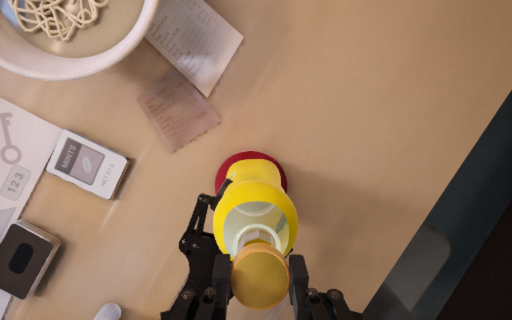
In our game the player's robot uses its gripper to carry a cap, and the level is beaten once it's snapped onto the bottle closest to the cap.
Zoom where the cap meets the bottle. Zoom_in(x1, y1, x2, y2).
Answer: zoom_in(180, 200, 300, 320)
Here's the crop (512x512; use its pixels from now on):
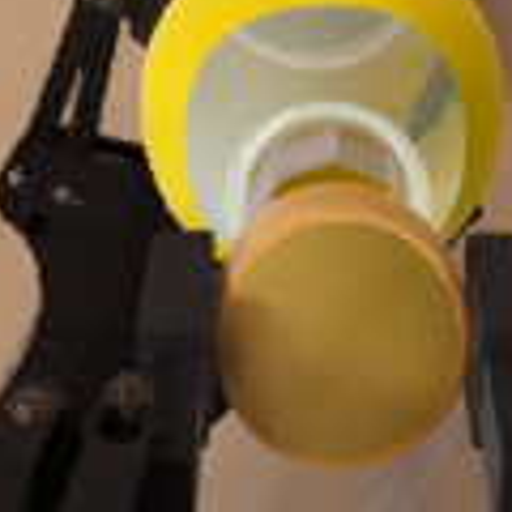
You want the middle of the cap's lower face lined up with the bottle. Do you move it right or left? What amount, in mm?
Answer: 0 mm
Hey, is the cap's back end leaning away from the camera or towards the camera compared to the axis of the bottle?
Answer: Towards
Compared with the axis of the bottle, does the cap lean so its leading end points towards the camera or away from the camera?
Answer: Away
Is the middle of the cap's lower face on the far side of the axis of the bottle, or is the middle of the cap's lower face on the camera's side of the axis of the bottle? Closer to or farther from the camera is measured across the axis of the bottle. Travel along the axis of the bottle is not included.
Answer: Camera's side
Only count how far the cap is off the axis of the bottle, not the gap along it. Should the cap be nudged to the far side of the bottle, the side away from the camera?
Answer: Yes
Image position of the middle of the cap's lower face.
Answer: (337,306)
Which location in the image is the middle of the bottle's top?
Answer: (330,238)
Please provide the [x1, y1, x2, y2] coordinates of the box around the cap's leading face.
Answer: [214, 181, 460, 433]
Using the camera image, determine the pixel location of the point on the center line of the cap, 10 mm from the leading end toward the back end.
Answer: (340,326)
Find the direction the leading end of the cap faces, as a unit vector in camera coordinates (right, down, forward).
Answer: [-0.03, 0.08, 1.00]
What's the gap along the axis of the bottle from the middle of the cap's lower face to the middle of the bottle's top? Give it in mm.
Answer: 28 mm
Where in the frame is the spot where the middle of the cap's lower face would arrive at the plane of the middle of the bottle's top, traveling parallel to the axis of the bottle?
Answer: (331,220)
